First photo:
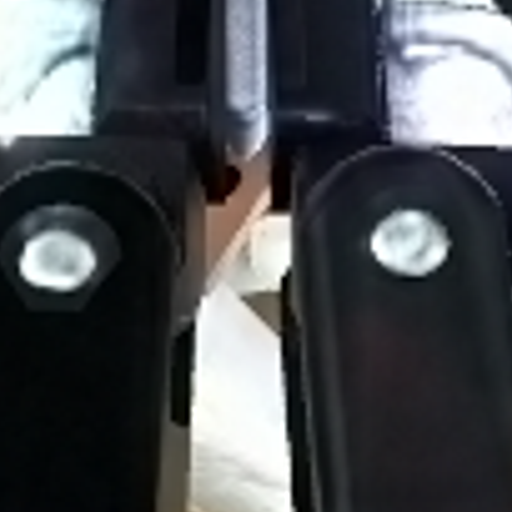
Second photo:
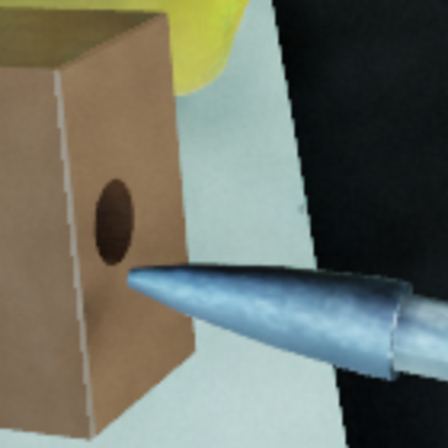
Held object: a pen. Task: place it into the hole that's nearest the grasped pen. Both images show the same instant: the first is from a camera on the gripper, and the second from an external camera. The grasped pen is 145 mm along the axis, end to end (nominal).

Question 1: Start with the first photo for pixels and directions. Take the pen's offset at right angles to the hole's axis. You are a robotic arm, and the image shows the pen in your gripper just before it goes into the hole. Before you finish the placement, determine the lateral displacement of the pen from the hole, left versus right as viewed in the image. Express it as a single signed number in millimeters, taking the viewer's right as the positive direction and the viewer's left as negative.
+5 mm

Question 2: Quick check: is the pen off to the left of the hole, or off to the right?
It's off to the right.

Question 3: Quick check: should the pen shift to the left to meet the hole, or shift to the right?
It should shift to the left.

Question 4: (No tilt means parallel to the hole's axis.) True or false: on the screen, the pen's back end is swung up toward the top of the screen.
True

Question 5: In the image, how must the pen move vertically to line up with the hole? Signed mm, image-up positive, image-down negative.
-3 mm

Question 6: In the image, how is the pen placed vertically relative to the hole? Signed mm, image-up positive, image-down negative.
+3 mm

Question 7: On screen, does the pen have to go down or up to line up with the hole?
Down
